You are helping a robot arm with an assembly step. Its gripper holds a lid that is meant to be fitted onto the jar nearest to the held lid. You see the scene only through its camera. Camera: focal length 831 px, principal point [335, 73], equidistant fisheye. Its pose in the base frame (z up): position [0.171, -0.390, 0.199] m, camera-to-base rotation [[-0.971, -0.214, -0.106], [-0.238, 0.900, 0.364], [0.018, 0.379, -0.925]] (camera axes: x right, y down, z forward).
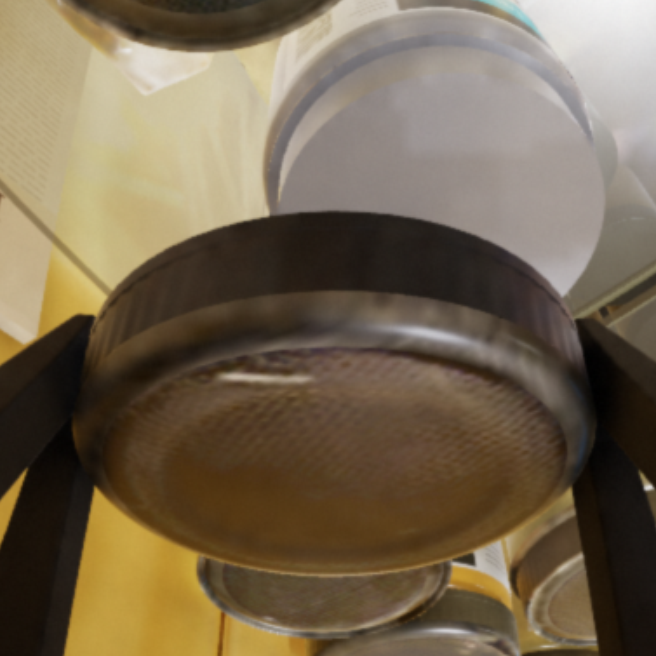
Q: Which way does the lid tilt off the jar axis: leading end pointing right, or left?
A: Right
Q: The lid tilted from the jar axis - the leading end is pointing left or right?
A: Right
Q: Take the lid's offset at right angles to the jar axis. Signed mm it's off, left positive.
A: 20.5 mm
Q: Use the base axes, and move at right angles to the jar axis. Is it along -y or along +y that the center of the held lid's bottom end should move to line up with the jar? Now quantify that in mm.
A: -y, 4.7 mm
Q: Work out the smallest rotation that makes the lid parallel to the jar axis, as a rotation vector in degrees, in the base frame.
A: [10, 2, 0]
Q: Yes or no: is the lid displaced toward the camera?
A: Yes
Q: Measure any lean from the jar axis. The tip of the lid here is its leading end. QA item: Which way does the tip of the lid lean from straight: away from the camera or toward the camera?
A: The tip leans 10° toward the camera.
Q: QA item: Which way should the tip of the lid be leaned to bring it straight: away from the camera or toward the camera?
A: The tip should be leaned 10° away from the camera.
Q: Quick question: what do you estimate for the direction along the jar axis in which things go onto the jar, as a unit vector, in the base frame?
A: [0.00, 0.00, -1.00]
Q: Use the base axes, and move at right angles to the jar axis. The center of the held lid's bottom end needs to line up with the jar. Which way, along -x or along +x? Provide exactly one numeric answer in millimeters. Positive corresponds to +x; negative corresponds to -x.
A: -20.2
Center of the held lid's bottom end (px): [334, 392]
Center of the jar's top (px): [444, 227]
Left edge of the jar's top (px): [277, 249]
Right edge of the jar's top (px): [606, 202]
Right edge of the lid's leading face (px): [578, 362]
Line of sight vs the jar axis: 34 degrees
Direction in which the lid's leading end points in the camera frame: [-0.01, -0.54, 0.84]
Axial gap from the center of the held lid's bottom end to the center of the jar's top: 42.2 mm
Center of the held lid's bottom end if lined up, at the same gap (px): [482, 388]
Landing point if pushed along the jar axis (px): [330, 228]
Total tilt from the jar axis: 10 degrees
